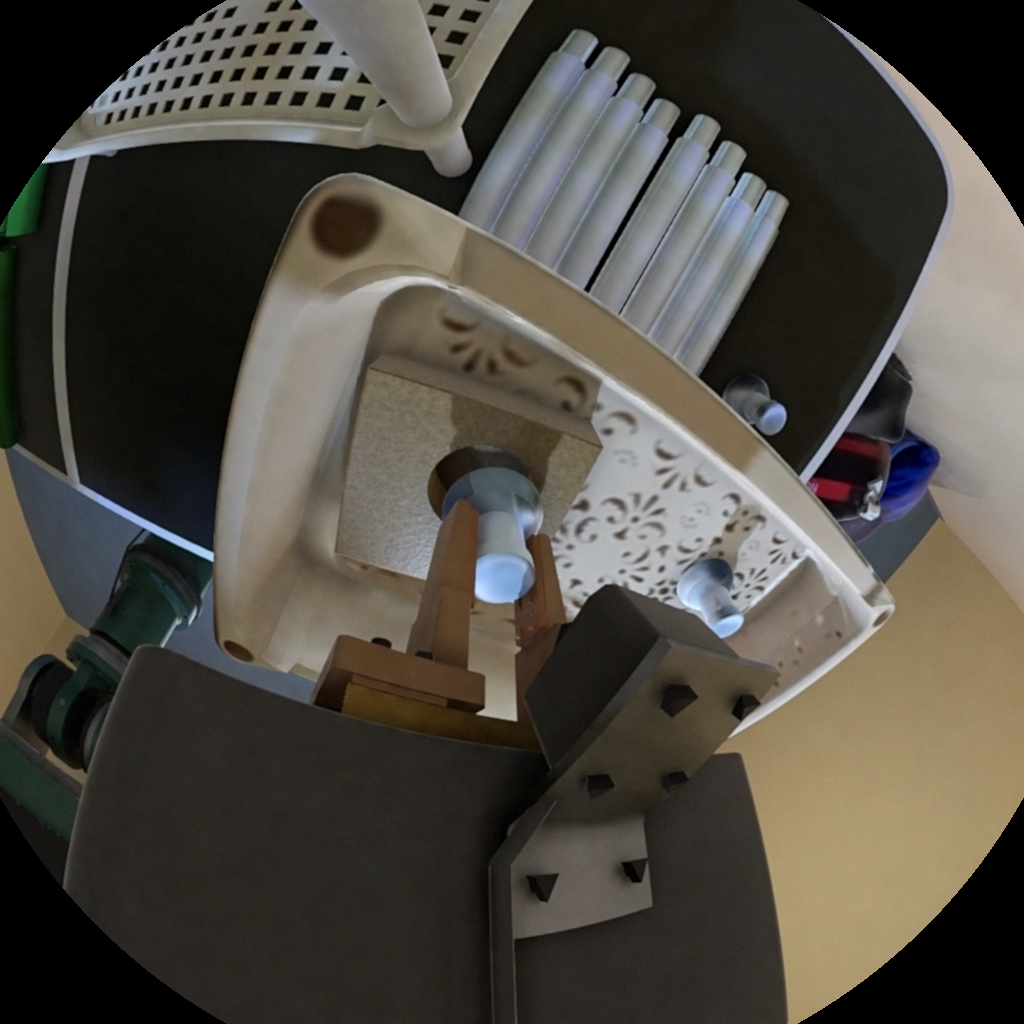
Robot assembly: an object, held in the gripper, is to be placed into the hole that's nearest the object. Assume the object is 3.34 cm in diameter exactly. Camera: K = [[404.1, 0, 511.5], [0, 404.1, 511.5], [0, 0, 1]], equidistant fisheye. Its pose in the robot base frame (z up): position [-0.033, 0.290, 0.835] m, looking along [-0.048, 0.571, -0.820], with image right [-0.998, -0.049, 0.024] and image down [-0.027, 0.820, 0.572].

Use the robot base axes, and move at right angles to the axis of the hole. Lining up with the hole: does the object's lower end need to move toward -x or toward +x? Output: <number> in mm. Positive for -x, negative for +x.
-4.3
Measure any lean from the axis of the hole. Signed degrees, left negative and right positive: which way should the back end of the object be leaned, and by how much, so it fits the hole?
-4.7°
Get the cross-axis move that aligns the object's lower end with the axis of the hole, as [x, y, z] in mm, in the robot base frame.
[4.3, -2.2, 0.0]
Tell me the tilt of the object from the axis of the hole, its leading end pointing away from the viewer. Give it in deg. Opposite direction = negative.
0.5
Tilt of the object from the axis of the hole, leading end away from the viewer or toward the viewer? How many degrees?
0.5° away
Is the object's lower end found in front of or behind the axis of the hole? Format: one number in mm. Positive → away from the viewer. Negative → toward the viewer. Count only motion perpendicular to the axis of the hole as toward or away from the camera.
2.0
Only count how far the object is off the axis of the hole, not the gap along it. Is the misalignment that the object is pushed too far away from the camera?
Yes
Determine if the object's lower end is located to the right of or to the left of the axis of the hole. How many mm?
4.4 mm right
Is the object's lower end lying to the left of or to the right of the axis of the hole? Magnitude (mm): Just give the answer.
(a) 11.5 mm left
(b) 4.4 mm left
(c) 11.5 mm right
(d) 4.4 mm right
d
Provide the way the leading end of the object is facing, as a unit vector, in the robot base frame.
[0.08, 0.01, -1.00]
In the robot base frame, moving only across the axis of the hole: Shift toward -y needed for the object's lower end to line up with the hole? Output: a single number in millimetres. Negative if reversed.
2.2
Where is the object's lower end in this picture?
[492, 511]
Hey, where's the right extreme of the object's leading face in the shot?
[540, 511]
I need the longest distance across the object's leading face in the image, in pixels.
98
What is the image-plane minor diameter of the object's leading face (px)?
81
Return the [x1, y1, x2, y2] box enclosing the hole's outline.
[427, 445, 534, 536]
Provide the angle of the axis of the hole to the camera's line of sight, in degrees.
32.4
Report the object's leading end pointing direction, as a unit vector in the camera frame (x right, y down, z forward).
[-0.11, -0.57, 0.82]
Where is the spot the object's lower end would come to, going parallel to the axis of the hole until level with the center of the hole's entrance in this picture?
[492, 499]
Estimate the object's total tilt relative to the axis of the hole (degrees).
4.8
